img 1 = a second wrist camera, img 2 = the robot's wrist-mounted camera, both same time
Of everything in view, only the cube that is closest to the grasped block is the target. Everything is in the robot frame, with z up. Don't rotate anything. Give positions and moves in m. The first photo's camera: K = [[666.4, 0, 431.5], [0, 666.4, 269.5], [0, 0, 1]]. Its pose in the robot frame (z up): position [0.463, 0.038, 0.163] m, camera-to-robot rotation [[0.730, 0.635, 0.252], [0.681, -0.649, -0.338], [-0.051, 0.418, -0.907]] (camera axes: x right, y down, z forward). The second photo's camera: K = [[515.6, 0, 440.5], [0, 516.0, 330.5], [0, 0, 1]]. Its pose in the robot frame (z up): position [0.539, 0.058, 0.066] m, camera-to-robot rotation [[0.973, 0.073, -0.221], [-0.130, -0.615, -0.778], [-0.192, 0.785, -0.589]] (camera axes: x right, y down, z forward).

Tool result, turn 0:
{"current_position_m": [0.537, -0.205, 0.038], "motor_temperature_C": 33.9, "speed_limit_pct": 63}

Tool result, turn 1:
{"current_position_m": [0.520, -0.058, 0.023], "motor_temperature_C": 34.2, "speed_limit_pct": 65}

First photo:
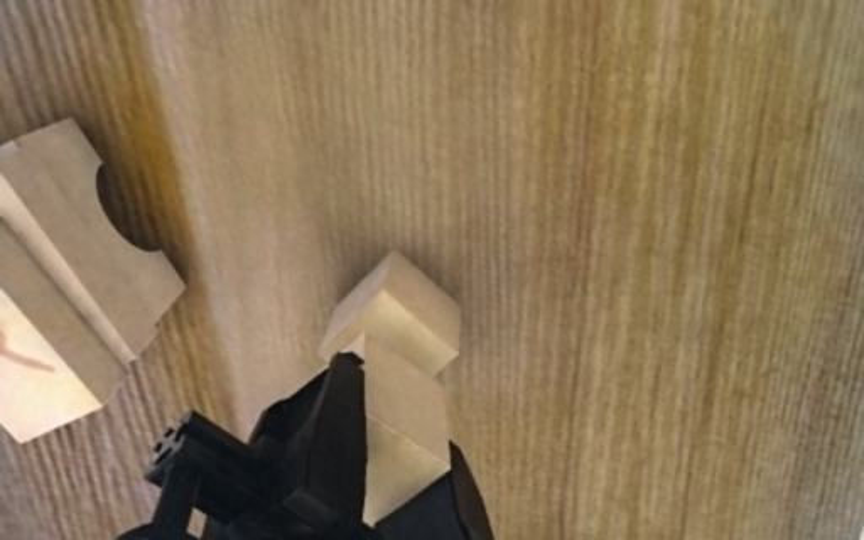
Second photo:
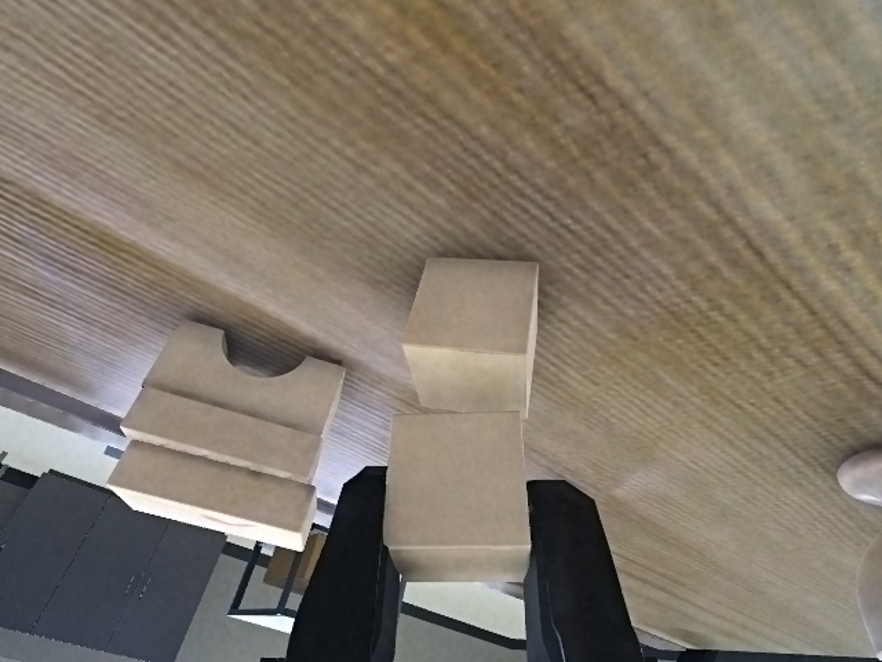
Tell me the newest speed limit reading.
65%
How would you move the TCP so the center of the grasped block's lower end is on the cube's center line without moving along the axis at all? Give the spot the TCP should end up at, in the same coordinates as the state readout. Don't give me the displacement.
[0.520, -0.053, 0.023]
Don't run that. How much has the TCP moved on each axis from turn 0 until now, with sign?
[-0.017, 0.147, -0.015]
